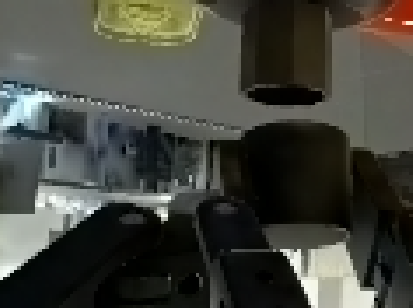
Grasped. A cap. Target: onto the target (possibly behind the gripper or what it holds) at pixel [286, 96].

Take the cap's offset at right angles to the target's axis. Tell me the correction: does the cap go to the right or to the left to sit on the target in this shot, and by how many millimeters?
To the left, 3 millimeters
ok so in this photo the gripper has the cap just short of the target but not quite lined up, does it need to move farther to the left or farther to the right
farther to the left
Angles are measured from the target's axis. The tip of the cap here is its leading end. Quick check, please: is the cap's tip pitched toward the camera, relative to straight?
No
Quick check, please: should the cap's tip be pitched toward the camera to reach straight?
Yes
